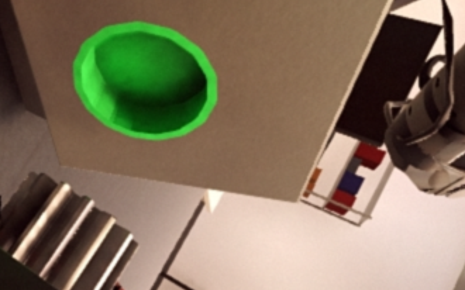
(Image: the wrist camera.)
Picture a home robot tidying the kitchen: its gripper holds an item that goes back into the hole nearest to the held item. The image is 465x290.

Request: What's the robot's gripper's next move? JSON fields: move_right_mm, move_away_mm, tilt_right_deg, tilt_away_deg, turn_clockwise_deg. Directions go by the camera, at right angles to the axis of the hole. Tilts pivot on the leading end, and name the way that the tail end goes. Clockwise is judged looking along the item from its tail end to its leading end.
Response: {"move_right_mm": 4.4, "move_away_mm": -20.1, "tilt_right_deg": 14, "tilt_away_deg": -18, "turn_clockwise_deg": 0}
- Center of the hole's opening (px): (141, 88)
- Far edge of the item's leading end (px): (83, 225)
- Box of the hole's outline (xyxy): [81, 31, 207, 133]
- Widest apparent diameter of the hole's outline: 128 px
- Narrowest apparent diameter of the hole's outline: 99 px
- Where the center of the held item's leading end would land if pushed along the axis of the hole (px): (116, 122)
